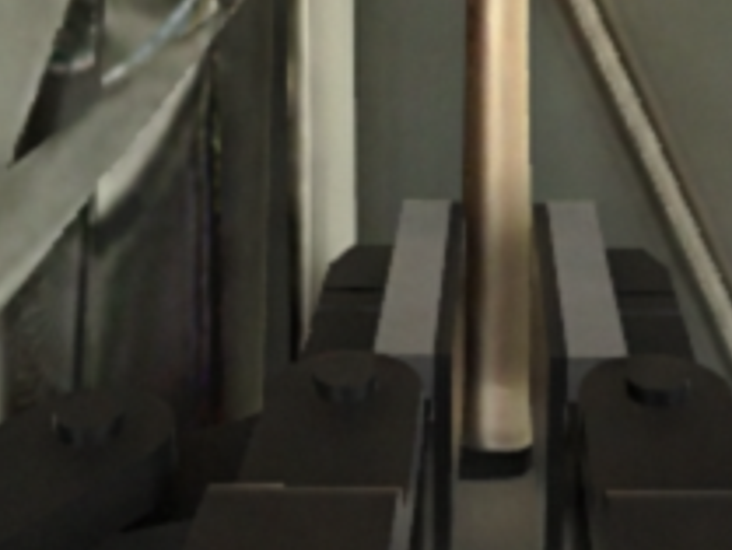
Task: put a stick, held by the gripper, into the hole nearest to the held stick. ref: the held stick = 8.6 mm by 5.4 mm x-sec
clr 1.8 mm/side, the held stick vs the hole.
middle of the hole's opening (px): (478, 453)
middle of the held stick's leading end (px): (495, 439)
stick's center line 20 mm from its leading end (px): (498, 276)
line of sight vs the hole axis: 53.9°
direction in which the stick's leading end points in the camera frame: [-0.02, 0.97, 0.24]
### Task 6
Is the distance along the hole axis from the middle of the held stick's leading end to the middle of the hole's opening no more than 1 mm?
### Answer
yes
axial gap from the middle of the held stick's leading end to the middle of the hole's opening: 0.4 mm
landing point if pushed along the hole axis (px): (495, 442)
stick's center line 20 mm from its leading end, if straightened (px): (493, 279)
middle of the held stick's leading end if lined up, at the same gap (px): (478, 450)
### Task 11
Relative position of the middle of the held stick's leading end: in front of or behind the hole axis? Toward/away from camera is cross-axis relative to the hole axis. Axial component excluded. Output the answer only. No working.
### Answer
behind
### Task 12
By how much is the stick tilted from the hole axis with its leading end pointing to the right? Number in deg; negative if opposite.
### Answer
-1.5
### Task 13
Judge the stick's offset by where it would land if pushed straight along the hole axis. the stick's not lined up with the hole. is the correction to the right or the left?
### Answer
to the left
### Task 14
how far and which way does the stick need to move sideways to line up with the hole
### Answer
1.9 mm left
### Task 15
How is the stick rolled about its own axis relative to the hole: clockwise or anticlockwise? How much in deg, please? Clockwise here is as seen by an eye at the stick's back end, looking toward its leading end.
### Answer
0.8° anticlockwise
